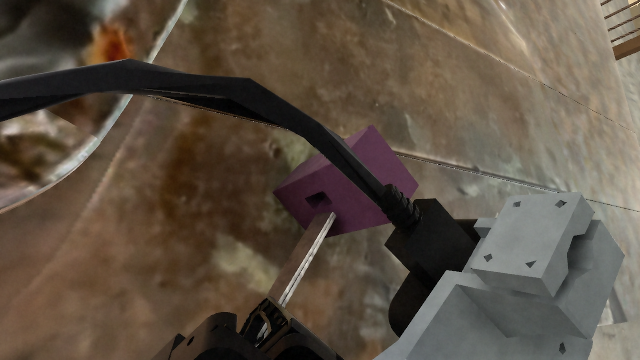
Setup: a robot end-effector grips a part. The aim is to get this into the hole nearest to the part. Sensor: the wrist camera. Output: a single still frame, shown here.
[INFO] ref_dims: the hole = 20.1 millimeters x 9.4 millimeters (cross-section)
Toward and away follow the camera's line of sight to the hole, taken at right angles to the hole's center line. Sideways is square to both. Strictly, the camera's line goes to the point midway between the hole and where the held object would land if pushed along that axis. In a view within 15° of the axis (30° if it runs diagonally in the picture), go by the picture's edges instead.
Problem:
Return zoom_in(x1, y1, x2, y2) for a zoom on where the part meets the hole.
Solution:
zoom_in(250, 160, 390, 300)
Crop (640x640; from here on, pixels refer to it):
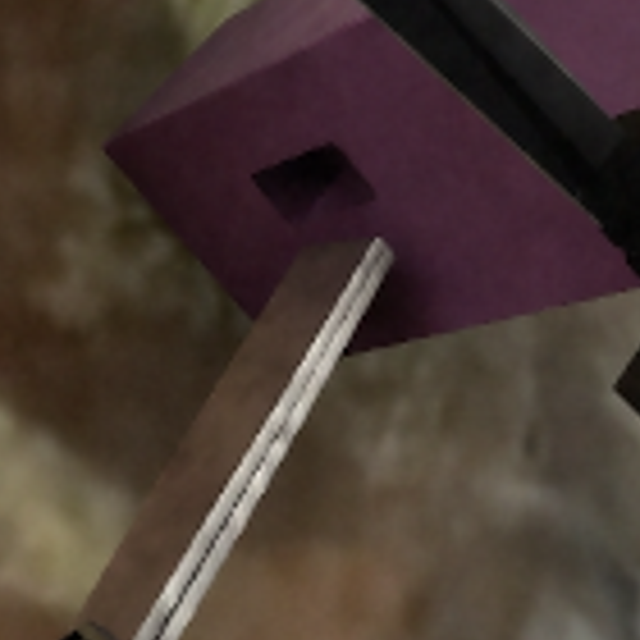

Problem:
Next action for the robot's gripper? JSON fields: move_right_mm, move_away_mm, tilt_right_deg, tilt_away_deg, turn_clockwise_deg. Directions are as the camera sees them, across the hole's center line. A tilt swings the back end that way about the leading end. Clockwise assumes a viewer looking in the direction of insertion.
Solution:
{"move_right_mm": -8.8, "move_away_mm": -2.7, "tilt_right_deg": -7, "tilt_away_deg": -1, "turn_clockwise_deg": -10}

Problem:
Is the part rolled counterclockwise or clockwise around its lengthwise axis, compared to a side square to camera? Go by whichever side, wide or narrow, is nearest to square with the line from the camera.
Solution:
Clockwise
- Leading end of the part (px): (348, 249)
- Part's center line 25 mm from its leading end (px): (258, 403)
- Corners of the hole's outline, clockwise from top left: (247, 175), (333, 140), (381, 197), (292, 228)
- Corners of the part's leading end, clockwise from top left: (300, 244), (380, 233), (398, 255), (318, 265)
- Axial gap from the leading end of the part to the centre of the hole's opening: 0.002 m
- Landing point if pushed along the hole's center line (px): (357, 239)
